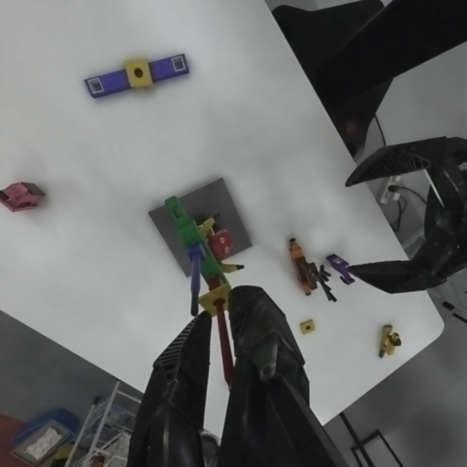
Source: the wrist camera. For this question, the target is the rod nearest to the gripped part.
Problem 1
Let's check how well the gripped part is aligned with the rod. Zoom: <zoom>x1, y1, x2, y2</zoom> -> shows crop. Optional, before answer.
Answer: <zoom>170, 270, 270, 370</zoom>
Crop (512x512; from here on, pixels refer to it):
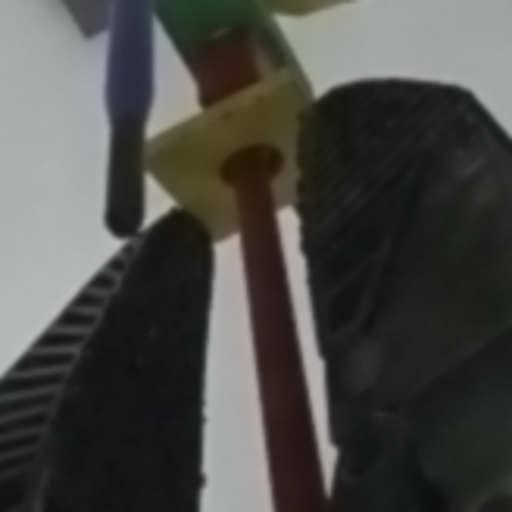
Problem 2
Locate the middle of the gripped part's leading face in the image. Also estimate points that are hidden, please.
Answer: (248, 150)
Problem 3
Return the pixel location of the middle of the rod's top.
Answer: (241, 112)
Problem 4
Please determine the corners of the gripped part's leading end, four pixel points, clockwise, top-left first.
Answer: (134, 145), (288, 64), (352, 156), (211, 229)
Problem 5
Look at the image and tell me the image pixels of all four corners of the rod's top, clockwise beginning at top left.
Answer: (195, 102), (256, 70), (286, 122), (226, 153)
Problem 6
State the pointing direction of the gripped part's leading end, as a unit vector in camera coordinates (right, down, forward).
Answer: [-0.27, -0.52, 0.81]
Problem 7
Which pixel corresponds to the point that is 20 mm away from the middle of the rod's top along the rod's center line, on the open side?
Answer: (251, 180)
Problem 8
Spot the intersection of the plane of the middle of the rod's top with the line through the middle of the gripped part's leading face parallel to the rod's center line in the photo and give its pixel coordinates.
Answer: (242, 113)
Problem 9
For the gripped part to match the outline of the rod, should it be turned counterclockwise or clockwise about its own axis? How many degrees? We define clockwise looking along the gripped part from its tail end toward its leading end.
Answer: clockwise, 1°
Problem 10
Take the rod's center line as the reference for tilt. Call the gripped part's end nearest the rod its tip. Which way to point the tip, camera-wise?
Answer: Away from the camera.
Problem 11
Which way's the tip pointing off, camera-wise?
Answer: Toward the camera.
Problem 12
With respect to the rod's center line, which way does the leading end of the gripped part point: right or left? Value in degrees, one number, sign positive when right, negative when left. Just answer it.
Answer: -5
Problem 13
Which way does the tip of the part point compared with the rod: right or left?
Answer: Left
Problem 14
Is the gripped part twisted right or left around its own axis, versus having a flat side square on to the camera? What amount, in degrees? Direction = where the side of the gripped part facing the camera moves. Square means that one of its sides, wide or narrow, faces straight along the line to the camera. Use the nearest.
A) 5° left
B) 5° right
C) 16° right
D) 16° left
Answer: D
